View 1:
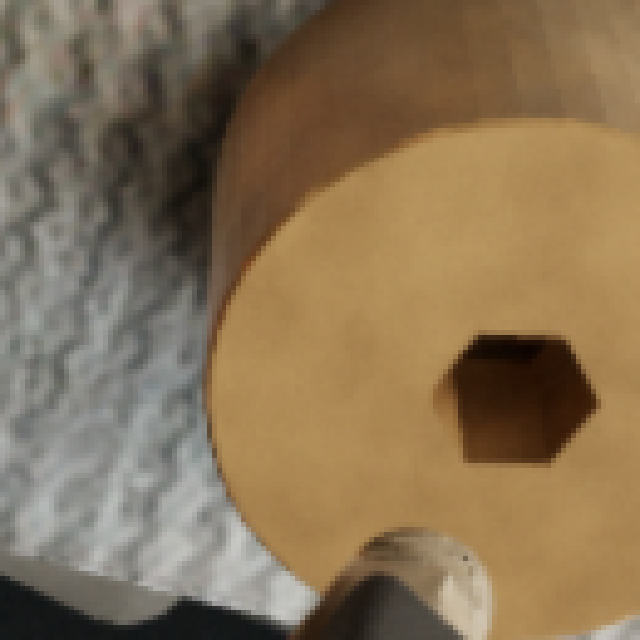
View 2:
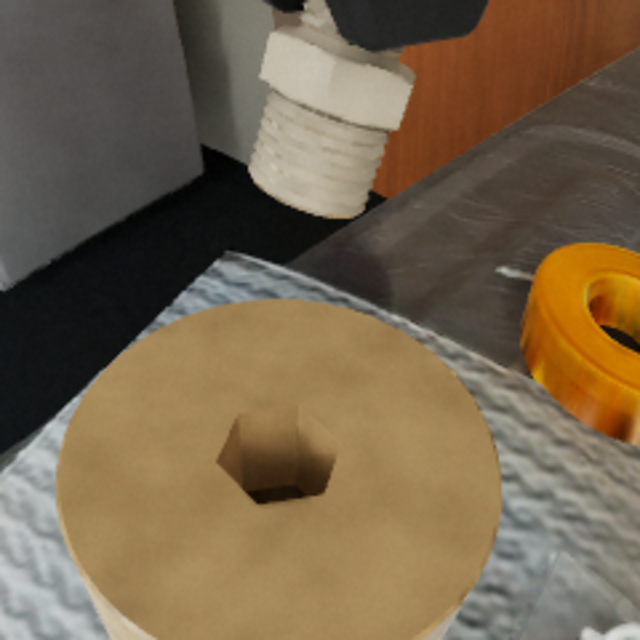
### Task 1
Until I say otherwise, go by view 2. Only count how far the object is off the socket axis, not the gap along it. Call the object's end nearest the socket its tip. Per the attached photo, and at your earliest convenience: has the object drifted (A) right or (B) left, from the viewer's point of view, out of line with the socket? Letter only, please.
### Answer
A

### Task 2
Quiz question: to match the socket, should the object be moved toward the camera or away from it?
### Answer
Toward it

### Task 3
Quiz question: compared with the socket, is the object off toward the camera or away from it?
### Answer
Away from it

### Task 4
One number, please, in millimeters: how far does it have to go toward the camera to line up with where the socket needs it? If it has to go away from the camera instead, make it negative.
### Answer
+11 mm

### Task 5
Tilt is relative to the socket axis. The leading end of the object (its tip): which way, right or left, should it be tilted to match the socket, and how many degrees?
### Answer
Right, 19°

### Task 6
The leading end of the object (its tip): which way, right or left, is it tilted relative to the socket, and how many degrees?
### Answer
Left, 19°

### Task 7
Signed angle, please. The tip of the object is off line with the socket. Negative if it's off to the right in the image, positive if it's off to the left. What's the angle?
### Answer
19°

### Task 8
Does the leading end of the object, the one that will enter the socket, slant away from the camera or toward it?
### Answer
toward

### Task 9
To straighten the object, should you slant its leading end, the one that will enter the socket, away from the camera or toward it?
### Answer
away

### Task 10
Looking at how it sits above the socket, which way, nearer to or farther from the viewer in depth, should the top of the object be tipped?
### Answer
Toward the viewer
